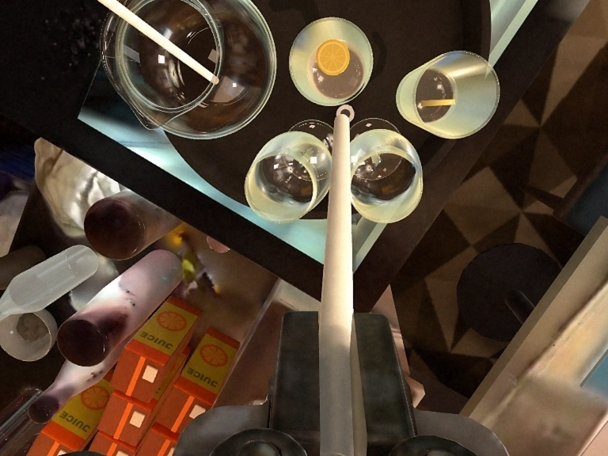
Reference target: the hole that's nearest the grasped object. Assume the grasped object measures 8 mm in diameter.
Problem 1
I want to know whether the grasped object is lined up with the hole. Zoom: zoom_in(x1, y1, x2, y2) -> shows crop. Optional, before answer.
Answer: zoom_in(300, 70, 400, 170)
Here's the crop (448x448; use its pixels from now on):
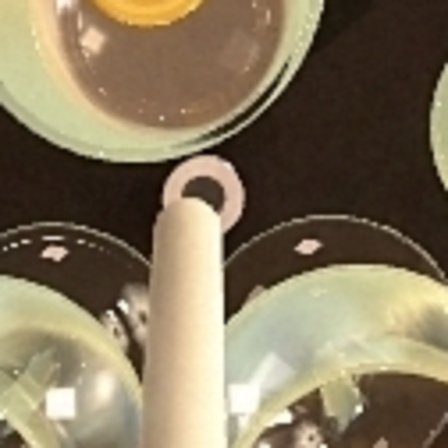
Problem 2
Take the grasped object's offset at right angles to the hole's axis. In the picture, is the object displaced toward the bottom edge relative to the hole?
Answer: No
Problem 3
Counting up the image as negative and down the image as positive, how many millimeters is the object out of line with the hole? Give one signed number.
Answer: -1.5 mm
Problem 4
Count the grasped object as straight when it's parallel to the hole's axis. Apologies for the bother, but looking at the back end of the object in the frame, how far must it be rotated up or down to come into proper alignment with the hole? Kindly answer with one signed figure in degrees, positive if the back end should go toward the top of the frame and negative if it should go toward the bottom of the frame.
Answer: +14°
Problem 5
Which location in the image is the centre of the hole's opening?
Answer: x=203, y=198
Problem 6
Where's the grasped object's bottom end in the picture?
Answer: x=187, y=230
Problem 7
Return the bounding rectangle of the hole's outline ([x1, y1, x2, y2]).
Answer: [180, 175, 226, 221]
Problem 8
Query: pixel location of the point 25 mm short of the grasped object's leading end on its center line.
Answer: x=185, y=295
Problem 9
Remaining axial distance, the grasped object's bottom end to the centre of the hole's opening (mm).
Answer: Unclear when looking along the axis: roughly 195 to 242 mm. A side view would settle it.
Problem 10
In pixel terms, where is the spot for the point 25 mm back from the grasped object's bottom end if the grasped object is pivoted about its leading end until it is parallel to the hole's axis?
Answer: x=184, y=239
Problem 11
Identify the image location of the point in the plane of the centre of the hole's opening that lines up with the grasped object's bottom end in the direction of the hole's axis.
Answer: x=200, y=191
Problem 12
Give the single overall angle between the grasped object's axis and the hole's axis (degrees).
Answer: 14°
